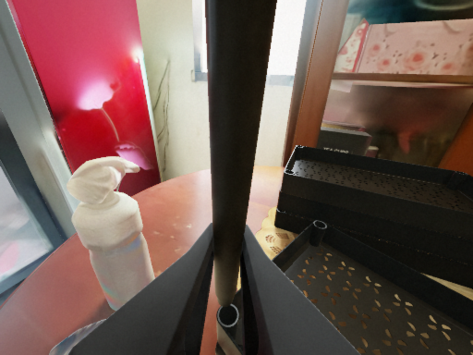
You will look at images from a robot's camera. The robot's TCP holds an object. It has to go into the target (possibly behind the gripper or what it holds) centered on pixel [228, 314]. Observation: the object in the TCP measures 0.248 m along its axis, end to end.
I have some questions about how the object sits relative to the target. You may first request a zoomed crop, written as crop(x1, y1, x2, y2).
crop(170, 250, 270, 350)
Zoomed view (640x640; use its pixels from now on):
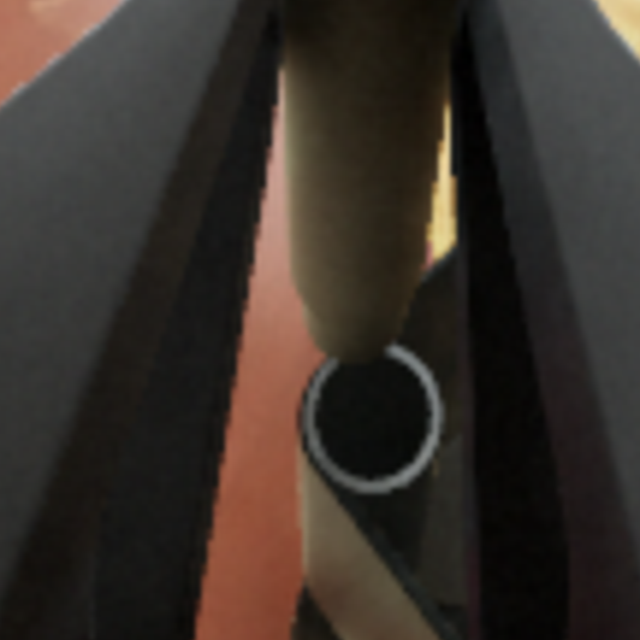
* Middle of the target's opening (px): (373, 413)
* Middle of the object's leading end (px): (354, 305)
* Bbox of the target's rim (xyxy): [317, 354, 428, 476]
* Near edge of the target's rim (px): (369, 477)
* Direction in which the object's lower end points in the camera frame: [-0.06, 0.78, 0.62]
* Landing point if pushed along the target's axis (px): (352, 334)
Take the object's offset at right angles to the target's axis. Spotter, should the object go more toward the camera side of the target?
Yes
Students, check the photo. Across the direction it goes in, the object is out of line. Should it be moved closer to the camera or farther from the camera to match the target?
Closer
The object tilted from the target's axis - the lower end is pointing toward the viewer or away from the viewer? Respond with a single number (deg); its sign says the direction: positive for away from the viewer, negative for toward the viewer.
12
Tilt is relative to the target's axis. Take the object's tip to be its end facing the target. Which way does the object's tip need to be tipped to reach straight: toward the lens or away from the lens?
Toward the lens, by 12°.
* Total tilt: 12°
